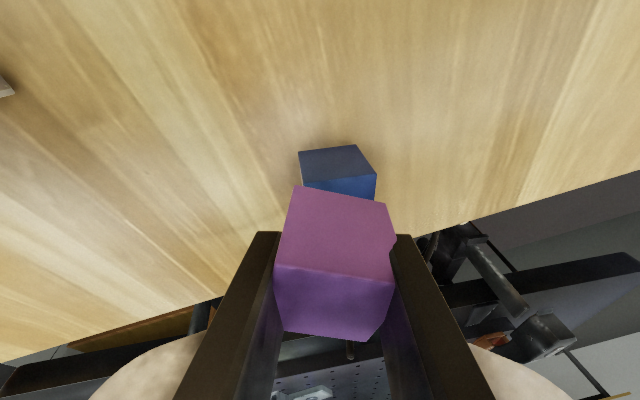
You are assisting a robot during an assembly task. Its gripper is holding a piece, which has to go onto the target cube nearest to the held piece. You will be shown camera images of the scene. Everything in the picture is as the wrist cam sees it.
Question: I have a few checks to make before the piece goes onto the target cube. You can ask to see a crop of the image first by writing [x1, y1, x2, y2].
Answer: [200, 80, 450, 330]
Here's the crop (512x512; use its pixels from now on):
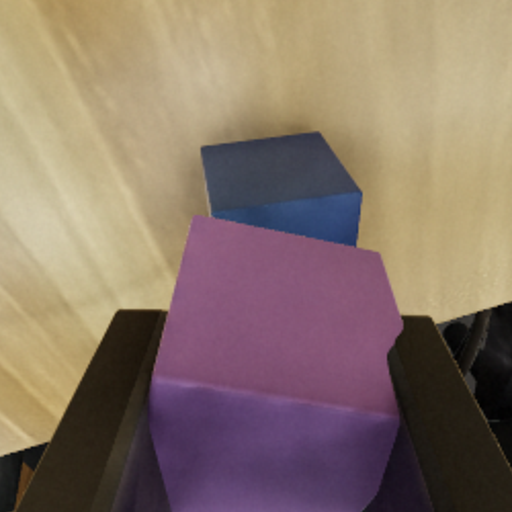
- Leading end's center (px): (265, 300)
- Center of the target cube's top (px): (289, 261)
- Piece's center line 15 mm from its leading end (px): (265, 386)
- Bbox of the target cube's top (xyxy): [210, 190, 365, 321]
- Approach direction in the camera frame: [-0.16, -0.60, 0.78]
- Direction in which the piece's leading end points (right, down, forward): [0.04, -0.60, 0.80]
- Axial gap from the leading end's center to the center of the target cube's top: 14 mm
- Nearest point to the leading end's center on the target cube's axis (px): (310, 318)
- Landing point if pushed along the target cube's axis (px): (250, 243)
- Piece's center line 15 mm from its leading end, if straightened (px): (289, 386)
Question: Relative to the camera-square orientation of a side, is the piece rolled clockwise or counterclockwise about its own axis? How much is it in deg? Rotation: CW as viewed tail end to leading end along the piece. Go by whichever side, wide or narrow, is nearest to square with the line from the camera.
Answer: Clockwise, 14°
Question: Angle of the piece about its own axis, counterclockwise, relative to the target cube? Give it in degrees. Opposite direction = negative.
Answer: -16
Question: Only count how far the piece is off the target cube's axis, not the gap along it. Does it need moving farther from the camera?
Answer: Yes.
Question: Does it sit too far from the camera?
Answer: No.
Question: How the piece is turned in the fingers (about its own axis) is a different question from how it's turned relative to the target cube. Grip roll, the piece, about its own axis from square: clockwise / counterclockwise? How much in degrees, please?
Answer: Clockwise, 13°
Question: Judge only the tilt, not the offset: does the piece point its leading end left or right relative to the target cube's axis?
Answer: Right
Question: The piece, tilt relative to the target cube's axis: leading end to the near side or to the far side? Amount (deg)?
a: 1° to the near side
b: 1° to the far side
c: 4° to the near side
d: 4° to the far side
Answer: d
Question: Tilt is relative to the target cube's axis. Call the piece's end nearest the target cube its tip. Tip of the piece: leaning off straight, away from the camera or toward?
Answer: Away
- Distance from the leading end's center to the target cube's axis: 9 mm
